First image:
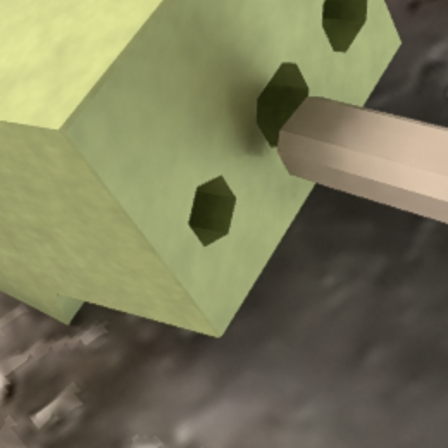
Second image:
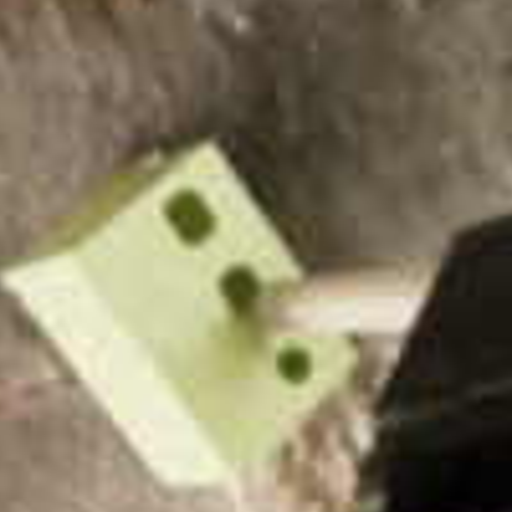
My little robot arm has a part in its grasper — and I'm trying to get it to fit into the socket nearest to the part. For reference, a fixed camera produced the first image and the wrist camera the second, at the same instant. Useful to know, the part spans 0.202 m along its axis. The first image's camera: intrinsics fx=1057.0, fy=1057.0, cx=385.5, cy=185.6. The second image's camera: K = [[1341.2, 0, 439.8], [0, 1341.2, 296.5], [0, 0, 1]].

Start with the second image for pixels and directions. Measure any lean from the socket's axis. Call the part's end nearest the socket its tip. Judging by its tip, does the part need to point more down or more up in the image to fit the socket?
down

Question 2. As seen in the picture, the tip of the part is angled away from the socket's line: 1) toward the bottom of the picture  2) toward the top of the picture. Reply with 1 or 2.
2

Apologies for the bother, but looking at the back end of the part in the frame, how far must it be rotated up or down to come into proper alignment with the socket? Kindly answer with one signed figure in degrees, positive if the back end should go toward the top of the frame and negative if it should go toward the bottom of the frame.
+5°

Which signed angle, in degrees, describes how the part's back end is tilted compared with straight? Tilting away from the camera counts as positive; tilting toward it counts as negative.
+4°

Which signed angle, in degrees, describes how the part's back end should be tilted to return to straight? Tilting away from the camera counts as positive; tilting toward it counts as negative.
-4°

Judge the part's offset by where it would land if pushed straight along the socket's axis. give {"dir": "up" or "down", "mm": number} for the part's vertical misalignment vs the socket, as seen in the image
{"dir": "down", "mm": 4}

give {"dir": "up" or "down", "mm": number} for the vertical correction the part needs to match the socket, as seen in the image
{"dir": "up", "mm": 4}

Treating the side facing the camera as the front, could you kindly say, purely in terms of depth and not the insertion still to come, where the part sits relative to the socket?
Behind it

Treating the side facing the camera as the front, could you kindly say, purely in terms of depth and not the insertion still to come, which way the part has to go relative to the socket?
Toward the front

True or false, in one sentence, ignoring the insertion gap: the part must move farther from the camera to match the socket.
False, it must not move farther from the camera.
